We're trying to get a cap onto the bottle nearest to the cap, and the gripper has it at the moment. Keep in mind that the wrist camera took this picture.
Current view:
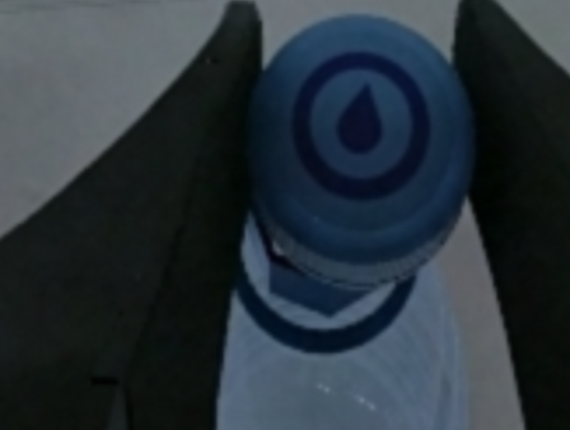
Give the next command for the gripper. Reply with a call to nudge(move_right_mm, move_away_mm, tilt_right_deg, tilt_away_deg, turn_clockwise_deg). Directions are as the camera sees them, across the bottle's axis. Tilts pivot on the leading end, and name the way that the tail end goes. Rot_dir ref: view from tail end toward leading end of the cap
nudge(-4.6, 2.9, 0, 13, 0)
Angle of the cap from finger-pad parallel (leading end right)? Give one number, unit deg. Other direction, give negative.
0
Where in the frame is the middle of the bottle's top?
(325, 192)
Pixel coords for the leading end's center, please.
(357, 154)
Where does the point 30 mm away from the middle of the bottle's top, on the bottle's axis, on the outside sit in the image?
(329, 73)
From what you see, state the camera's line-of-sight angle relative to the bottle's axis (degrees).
28 degrees
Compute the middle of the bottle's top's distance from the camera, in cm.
13.0 cm
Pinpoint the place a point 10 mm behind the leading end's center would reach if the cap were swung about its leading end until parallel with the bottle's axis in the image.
(360, 112)
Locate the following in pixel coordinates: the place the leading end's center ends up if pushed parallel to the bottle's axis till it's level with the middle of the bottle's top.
(353, 214)
